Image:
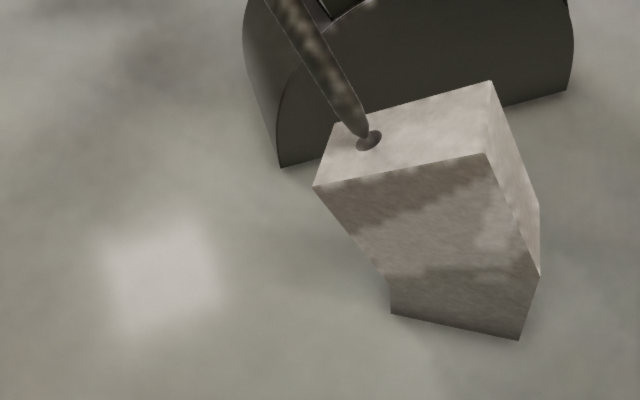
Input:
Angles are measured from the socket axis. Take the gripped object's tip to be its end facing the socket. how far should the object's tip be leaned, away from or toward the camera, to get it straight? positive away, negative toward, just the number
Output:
+3.3°
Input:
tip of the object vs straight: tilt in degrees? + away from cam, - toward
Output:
-3.3°
